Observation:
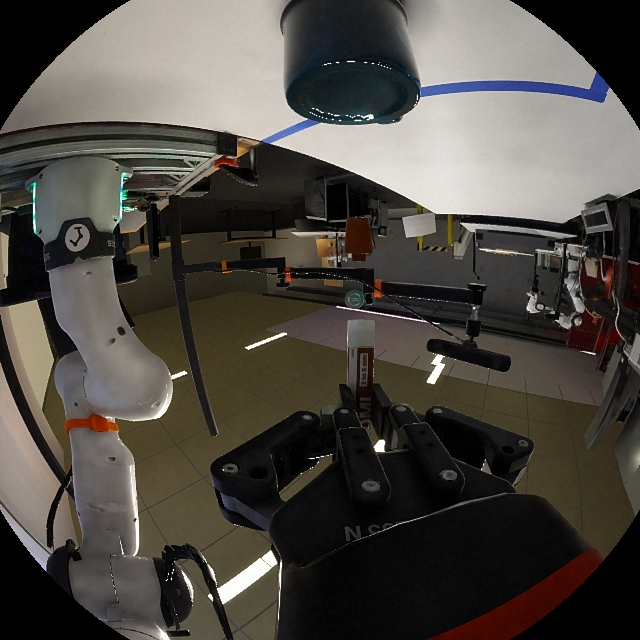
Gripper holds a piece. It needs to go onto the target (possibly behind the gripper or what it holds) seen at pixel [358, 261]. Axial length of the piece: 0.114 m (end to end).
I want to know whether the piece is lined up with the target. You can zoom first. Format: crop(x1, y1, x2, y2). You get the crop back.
crop(300, 250, 440, 390)
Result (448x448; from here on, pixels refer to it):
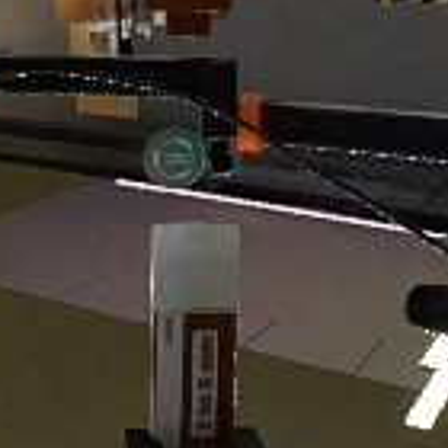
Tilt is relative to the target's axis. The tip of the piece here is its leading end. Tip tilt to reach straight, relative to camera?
20.7° toward the camera.
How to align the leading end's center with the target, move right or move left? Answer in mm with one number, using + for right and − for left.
-1.5
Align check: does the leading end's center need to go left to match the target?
yes
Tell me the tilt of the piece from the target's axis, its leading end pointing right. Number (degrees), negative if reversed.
0.2
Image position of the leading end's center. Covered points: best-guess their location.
(196, 225)
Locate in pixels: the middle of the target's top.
(188, 35)
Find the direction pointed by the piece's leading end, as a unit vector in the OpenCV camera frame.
[0.02, -1.00, 0.07]
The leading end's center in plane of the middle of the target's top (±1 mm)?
no
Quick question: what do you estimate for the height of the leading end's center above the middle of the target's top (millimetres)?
37.6
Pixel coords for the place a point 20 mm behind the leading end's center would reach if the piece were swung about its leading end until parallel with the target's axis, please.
(194, 317)
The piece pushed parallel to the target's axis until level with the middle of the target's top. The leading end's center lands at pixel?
(195, 38)
